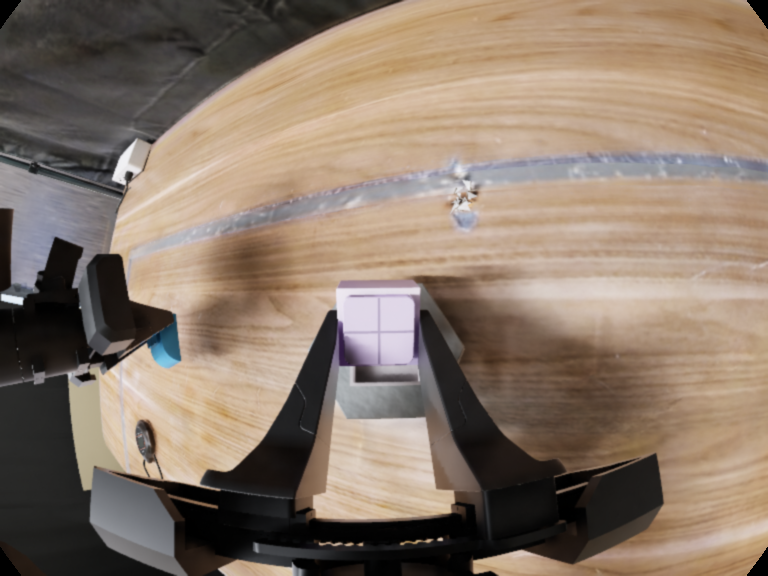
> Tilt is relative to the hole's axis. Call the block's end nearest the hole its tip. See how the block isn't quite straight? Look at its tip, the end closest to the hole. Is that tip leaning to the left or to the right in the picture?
Left

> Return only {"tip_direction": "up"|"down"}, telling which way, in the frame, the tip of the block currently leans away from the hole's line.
{"tip_direction": "up"}

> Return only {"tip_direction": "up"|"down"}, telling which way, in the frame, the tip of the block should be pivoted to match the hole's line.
{"tip_direction": "down"}

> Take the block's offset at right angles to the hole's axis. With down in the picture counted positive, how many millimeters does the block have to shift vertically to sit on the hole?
11.6 mm

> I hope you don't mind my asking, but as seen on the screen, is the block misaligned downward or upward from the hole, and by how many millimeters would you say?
Upward, 11.6 mm

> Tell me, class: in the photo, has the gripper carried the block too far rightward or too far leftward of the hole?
It has carried it too far leftward.
